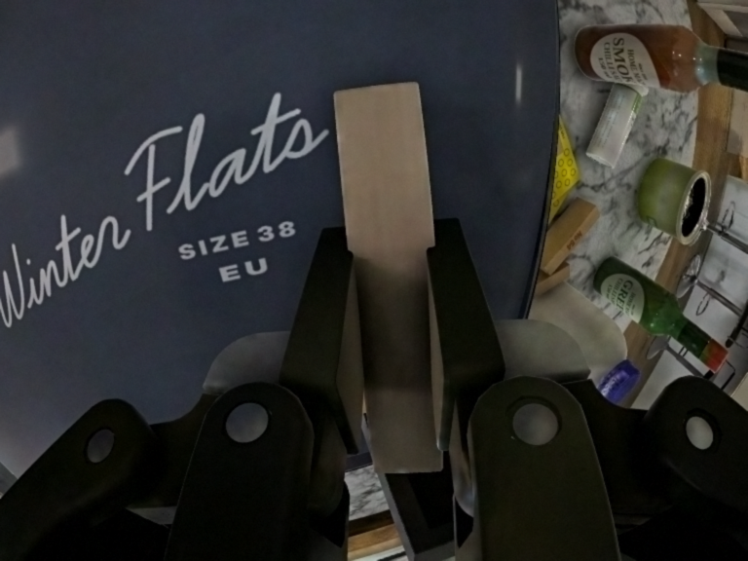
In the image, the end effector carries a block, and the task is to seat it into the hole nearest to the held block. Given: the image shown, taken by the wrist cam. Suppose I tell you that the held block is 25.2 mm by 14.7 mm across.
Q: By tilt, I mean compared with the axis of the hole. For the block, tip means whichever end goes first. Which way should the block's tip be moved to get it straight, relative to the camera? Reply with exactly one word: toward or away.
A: away
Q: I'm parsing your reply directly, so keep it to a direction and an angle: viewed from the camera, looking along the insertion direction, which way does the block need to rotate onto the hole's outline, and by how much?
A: counterclockwise 20°
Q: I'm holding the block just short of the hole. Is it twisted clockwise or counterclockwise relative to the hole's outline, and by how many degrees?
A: Clockwise, 20 degrees.
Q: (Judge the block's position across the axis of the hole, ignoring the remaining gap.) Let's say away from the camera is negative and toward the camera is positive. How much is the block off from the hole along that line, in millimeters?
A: +1.8 mm
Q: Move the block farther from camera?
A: Yes
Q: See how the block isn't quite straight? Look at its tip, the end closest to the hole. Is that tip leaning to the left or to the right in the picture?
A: Right
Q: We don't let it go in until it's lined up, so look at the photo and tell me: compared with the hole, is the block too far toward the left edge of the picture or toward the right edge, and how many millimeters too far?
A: Toward the left edge, 9.0 mm
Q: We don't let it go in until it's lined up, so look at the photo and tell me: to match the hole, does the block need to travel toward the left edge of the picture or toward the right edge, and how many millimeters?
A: Toward the right edge, 9.0 mm
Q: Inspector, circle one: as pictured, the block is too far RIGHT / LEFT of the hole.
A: Left
